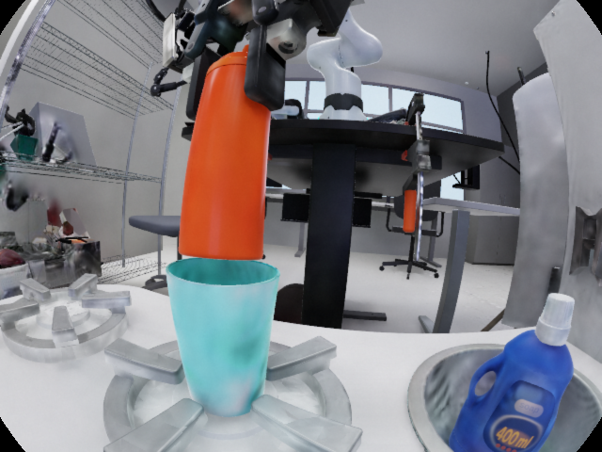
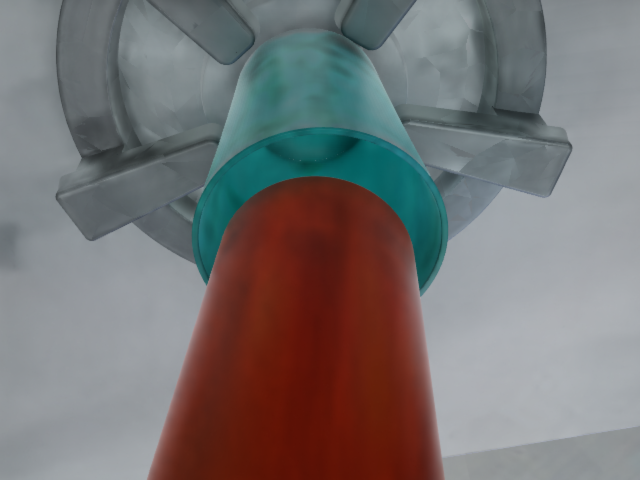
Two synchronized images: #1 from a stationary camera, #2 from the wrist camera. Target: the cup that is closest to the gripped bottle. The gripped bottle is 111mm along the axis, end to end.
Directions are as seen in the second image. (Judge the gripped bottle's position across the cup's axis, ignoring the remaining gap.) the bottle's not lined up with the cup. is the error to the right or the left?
to the left

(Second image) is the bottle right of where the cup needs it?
no

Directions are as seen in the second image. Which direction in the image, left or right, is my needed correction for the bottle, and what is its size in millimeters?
Right, 1 mm

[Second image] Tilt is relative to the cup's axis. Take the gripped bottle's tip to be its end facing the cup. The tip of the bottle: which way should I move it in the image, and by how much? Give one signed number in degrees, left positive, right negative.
4°

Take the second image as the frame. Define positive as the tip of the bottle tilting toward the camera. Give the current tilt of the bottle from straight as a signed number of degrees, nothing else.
-8

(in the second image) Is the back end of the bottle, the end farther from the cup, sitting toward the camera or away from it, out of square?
Toward the camera

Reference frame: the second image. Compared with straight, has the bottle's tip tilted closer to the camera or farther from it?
Farther from the camera.
